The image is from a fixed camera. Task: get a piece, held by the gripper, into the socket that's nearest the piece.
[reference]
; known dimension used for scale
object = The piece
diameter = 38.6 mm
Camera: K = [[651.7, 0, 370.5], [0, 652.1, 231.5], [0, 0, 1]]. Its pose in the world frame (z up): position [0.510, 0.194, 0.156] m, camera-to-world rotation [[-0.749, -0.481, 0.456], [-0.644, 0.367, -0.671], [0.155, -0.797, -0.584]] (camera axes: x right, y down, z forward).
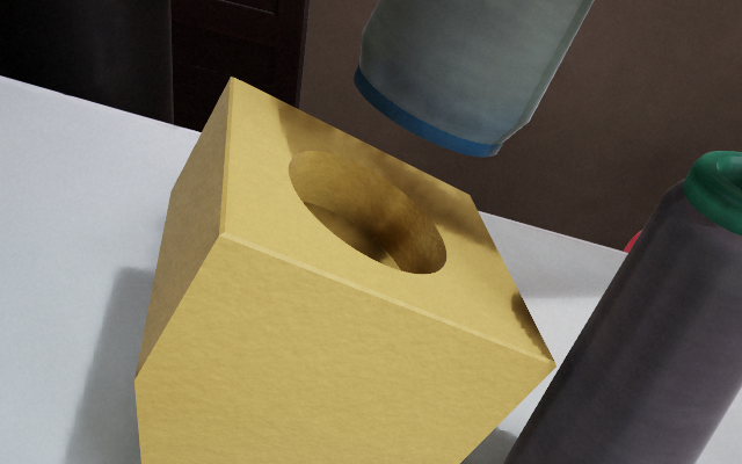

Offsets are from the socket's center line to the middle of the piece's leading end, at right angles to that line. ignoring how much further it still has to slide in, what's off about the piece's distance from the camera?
it's too far
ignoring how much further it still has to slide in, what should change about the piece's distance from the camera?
make it closer
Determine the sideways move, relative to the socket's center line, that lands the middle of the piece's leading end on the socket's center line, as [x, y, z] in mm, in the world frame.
[-3.1, 2.0, -0.1]
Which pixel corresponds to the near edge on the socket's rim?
[347, 243]
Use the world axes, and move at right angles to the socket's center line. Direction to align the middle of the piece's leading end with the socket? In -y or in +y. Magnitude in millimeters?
2.0 mm +y
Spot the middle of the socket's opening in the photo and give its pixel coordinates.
[370, 208]
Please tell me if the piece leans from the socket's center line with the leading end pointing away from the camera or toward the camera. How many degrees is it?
3° away
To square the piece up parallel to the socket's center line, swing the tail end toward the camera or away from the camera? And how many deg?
3° away
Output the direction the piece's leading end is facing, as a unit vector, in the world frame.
[0.16, 0.24, -0.96]
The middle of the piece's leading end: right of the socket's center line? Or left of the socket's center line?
left
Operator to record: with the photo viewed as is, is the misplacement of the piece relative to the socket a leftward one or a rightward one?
Leftward
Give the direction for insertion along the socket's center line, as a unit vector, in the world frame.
[0.23, 0.32, -0.92]
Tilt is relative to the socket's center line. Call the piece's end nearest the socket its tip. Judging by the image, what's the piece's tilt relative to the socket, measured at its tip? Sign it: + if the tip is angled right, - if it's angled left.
6°
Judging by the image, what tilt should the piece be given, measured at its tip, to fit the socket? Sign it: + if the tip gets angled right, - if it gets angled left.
-6°
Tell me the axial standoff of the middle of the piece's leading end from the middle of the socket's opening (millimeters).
24.8
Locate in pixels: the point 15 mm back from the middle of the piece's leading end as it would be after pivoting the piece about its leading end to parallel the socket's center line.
[469, 50]
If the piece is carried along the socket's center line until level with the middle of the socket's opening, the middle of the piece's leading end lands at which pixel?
[366, 199]
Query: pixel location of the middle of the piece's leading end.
[427, 110]
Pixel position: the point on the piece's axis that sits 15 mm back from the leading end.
[462, 46]
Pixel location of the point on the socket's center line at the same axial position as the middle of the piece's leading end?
[433, 119]
